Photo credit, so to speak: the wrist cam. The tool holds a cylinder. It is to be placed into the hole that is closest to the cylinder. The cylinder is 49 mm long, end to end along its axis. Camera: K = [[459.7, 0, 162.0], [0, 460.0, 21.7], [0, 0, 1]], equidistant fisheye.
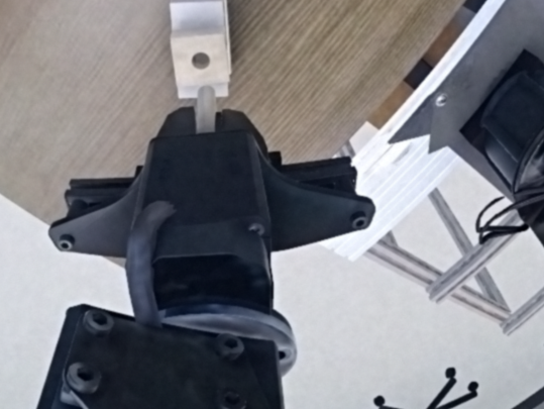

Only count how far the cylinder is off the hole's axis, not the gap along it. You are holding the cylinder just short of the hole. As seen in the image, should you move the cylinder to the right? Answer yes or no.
No

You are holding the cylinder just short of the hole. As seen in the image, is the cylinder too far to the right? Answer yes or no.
Yes

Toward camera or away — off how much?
3.5 mm away from the camera.

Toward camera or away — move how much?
3.5 mm toward the camera.

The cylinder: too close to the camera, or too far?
Too far

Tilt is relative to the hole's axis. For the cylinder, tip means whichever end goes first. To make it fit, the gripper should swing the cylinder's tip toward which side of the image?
Right

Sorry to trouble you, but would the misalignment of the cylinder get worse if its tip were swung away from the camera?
No

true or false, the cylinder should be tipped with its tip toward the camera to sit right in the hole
false

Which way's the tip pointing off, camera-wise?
Toward the camera.
